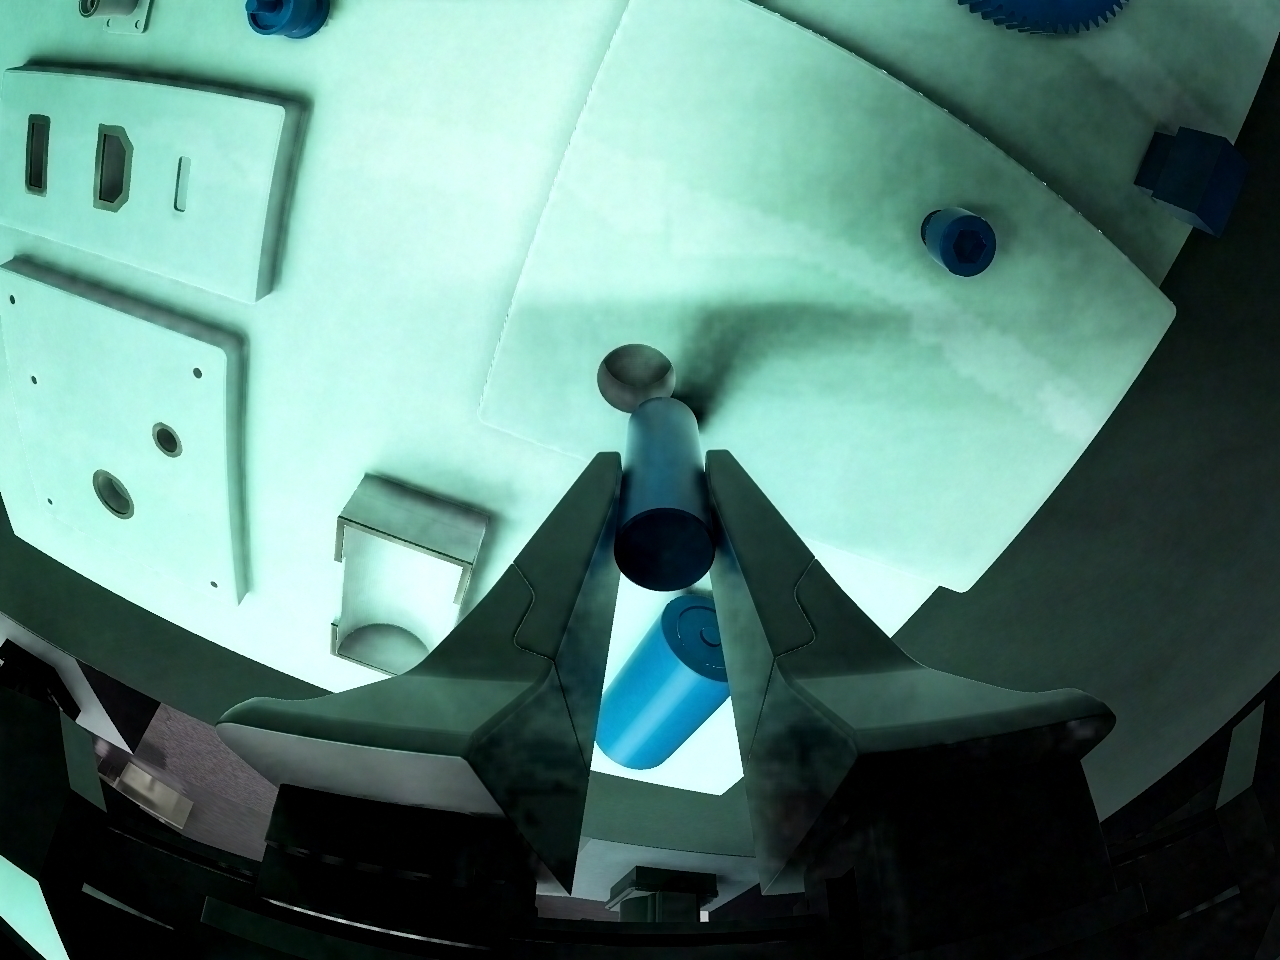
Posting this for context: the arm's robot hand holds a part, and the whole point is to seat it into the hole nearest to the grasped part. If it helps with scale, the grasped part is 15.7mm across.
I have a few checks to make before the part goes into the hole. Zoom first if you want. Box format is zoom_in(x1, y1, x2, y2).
zoom_in(460, 290, 900, 730)
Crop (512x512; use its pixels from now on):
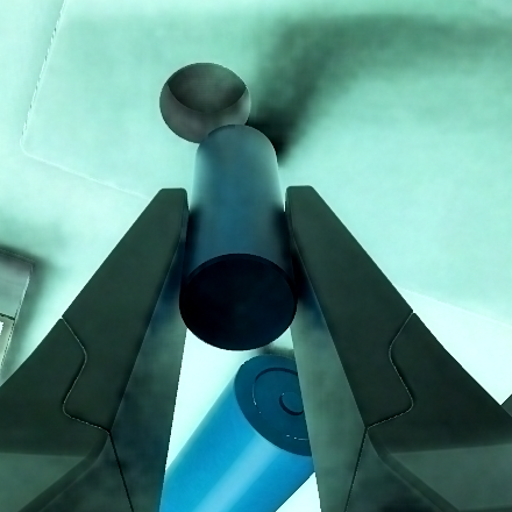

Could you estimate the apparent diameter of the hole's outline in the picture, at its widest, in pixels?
90 px

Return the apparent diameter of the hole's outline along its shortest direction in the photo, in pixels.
81 px

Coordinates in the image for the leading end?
[235, 161]

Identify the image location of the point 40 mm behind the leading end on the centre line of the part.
[237, 270]

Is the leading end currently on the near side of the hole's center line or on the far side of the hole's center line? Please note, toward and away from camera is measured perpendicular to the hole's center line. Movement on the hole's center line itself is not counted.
far side

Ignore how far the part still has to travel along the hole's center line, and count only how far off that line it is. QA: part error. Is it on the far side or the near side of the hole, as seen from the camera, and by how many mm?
Far side, 11.2 mm

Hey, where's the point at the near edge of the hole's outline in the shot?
[205, 62]

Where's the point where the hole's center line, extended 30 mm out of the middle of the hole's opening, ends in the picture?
[198, 191]

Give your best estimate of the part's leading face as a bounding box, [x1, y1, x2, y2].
[195, 123, 276, 198]

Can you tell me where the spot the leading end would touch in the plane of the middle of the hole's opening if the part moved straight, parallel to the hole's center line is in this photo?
[235, 157]

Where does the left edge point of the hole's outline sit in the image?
[159, 103]

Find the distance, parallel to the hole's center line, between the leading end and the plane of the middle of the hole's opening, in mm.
1.6 mm

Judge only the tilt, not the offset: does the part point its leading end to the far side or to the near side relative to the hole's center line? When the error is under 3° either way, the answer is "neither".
far side

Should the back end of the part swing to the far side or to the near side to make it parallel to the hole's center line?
far side
